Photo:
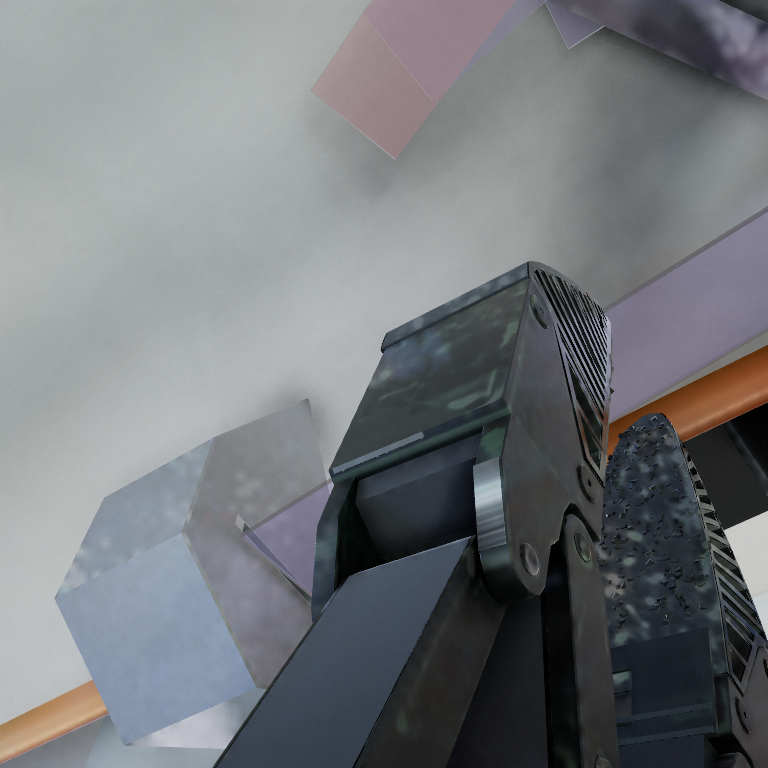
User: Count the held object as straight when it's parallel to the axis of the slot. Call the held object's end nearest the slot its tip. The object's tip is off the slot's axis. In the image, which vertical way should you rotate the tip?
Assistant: Up
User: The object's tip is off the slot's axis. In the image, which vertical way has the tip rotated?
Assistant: Down
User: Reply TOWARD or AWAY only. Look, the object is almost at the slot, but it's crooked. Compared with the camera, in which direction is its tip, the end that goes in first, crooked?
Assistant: TOWARD
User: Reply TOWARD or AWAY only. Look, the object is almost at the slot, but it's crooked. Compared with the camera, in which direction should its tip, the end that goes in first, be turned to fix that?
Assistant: AWAY
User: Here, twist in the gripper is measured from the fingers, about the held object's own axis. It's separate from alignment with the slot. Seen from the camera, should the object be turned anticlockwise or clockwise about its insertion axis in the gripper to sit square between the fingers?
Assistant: Clockwise
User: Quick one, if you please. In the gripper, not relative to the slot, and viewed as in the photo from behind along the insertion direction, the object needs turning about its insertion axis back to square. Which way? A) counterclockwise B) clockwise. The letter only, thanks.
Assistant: B
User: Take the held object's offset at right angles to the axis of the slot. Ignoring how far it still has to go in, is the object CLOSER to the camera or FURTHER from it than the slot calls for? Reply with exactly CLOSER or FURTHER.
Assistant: CLOSER
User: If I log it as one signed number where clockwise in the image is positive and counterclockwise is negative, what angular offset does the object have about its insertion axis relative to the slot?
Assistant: -9°
